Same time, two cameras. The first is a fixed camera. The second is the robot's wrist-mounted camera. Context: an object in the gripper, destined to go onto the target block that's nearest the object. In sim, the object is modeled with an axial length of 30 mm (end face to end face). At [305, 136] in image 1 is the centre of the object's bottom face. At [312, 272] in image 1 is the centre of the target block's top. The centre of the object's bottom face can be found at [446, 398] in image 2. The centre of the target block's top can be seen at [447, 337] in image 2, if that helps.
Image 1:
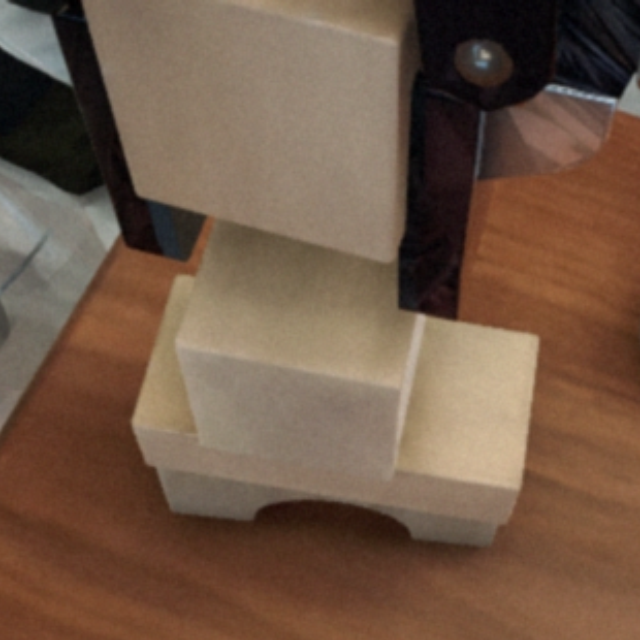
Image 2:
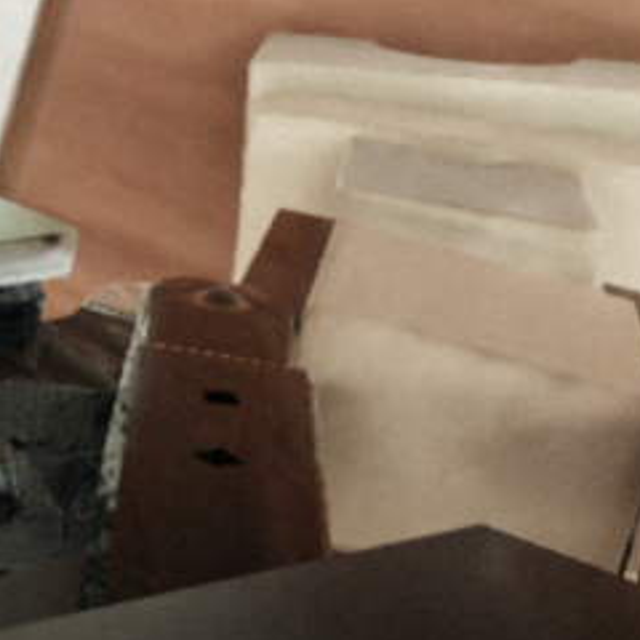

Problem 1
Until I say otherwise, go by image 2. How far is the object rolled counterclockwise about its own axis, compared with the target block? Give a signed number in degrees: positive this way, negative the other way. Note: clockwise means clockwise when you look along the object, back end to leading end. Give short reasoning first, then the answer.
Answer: Across its leading end, its midline runs from [297, 357] to [592, 438]
Matched to the target block, that would run from [294, 372] to [596, 423]
So it's rolled about 6° clockwise
Answer: -6
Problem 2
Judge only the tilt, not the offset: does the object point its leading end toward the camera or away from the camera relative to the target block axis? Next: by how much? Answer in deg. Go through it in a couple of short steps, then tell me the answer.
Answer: Leading end at [446, 398]
20 mm back along its center line: [442, 476]
If it were straight, that would be at [447, 481]
The difference has a component of 4.3 px toward the camera
At about 11.28 px/mm, that's 4.3 / 11.28 = 0.4 mm
Its back end leans asin(0.4 / 20) = 1° that way, so its leading end points away from the camera
Answer: away, 1°
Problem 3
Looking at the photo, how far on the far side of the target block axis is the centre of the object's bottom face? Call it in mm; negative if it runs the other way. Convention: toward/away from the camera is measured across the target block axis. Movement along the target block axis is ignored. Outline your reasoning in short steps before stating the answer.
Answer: Image 2: leading end at [446, 398], target block at [447, 337]
Image 1: leading end at [305, 136], target block at [312, 272]
Let g be the gap along the axis, d the offset away from image 2's camera, and s the offset to the right in image 2
s ≈ -0.3 mm
In image 2 it looks 5.7 mm out along the axis: 0.31 g + 0.95 d = 5.7
In image 1 it looks 15.0 mm out along the axis: 0.59 g - 0.81 d - 0.04 s = 15.0
Solving: g = 23.2 mm, d = -1.6 mm
Answer: -1.6
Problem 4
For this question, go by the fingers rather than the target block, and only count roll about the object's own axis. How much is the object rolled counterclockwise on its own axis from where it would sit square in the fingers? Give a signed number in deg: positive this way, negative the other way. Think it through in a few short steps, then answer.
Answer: Across its leading end, its midline runs from [297, 357] to [592, 438]
Square in the fingers, that would run from [296, 363] to [594, 432]
So it's rolled about 3° clockwise
Answer: -3
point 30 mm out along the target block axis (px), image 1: [306, 103]
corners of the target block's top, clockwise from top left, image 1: [229, 165], [441, 206], [402, 389], [170, 344]
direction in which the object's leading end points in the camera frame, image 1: [-0.06, 0.43, 0.90]
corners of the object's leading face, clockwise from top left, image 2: [337, 215], [637, 299], [549, 573], [259, 494]
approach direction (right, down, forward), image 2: [-0.02, -0.22, 0.98]
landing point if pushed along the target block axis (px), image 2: [444, 324]
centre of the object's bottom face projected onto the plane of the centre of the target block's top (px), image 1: [310, 262]
